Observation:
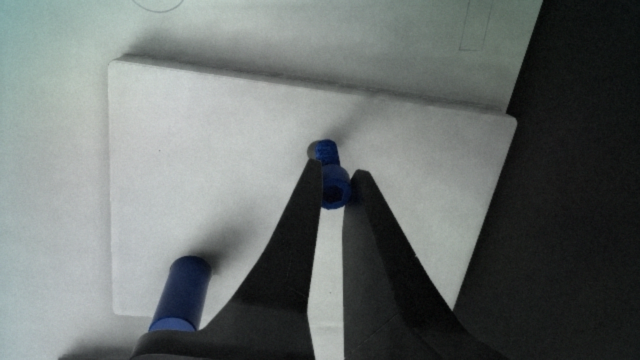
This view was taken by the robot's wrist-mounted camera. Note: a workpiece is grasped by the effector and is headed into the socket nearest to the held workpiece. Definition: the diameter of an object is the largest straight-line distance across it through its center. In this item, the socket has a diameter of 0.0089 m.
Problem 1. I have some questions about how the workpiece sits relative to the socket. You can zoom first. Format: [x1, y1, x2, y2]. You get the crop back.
[270, 100, 370, 200]
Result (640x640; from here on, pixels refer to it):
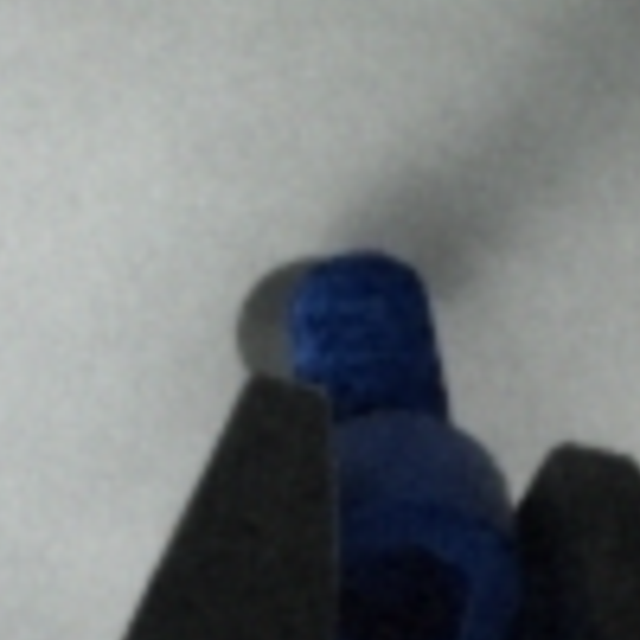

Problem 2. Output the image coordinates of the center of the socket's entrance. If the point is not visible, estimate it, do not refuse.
(315, 332)

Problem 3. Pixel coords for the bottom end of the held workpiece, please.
(358, 306)

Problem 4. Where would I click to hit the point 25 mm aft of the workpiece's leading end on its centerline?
(394, 561)

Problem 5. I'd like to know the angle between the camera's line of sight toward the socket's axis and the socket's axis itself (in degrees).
20.3°

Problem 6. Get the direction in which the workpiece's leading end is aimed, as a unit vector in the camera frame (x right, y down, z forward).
[-0.06, -0.57, 0.82]

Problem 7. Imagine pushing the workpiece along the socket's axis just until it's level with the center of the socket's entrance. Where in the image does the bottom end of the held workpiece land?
(353, 295)

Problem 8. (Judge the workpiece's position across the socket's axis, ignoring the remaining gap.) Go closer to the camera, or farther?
Farther.

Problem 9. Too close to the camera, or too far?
Too close.

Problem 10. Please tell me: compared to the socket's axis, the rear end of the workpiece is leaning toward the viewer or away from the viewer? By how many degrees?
Away, 10.5°

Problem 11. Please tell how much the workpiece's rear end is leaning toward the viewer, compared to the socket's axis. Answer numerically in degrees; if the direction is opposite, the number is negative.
-10.5

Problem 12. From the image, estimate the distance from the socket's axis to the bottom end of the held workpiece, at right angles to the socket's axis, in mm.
3.1 mm
